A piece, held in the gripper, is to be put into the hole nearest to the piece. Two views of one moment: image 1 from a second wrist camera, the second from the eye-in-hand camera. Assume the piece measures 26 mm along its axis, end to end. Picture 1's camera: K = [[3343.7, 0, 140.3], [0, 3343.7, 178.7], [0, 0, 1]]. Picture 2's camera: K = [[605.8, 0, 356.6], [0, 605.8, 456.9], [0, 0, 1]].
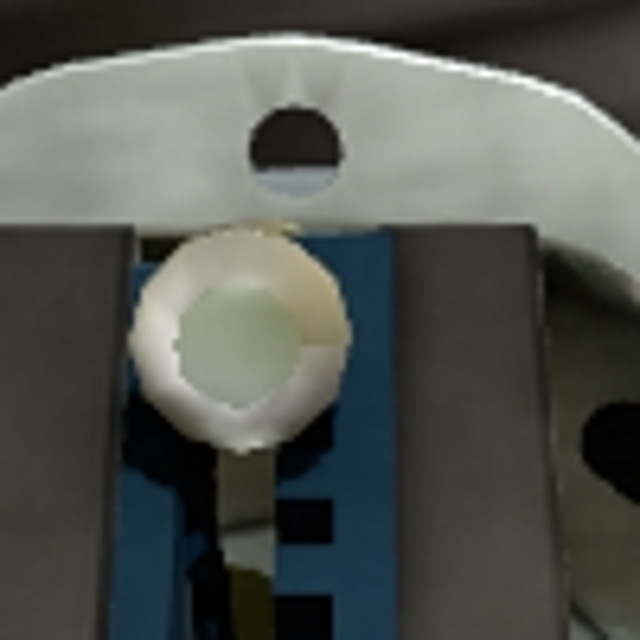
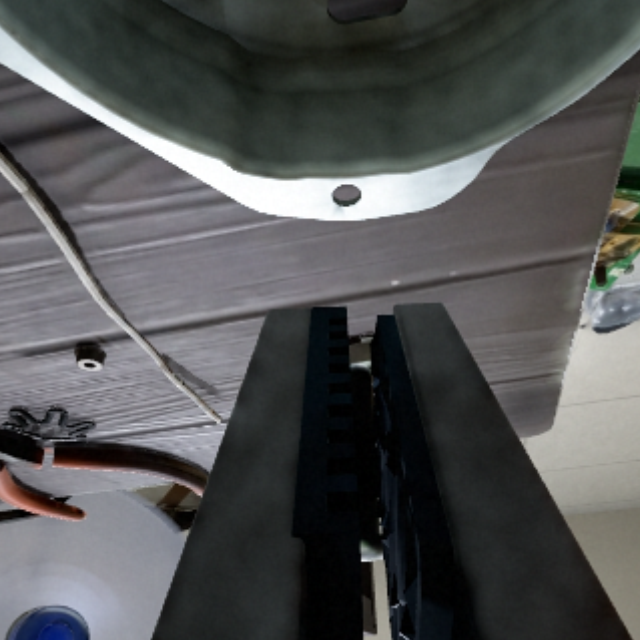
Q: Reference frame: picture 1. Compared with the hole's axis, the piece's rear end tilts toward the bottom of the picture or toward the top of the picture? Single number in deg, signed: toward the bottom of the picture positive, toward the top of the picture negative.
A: -5
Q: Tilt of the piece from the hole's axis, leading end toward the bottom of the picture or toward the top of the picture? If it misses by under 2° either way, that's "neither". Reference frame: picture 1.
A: Down
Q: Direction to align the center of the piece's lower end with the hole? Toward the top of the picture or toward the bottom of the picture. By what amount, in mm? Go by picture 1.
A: Up, 0.1 mm
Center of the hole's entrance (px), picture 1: (295,152)
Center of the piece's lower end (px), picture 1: (268,267)
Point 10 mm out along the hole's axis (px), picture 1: (285,185)
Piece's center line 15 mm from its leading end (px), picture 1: (252,308)
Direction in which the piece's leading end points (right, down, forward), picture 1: [0.08, -0.07, 0.99]
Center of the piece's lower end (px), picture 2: (356,368)
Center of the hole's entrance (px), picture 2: (346,195)
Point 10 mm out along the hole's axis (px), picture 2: (350,248)
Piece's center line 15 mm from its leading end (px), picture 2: (361,474)
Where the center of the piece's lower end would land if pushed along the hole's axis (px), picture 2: (344,195)
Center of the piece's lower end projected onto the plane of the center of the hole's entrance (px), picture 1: (301,154)
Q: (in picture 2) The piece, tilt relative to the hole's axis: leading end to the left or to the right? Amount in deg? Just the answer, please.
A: Right, 1°
